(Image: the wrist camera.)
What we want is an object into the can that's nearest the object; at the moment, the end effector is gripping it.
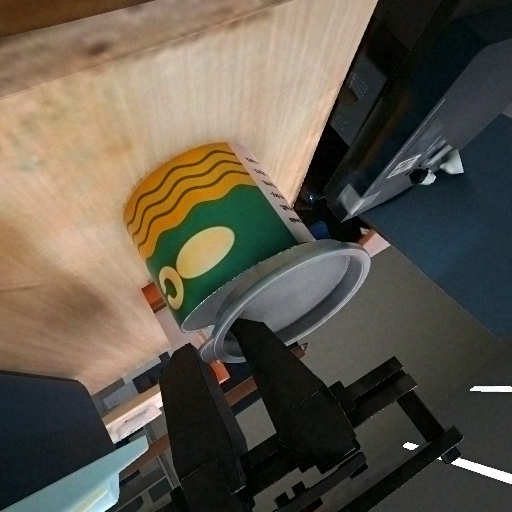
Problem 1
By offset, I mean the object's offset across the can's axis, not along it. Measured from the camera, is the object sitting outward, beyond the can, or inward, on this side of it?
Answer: Inward

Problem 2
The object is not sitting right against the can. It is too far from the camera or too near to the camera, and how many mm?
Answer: Too near to the camera, by 5.8 mm.

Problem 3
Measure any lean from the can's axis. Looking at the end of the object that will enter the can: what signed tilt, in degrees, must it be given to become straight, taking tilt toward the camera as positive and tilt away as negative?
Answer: 15.2°

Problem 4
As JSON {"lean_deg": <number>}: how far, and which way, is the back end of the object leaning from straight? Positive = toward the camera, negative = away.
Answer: {"lean_deg": 15.2}

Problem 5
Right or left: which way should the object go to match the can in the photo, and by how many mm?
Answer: Left, 9.6 mm

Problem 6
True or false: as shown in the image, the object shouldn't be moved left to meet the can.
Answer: False

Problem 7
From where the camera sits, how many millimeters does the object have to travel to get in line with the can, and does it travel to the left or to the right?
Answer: 9.6 mm, to the left
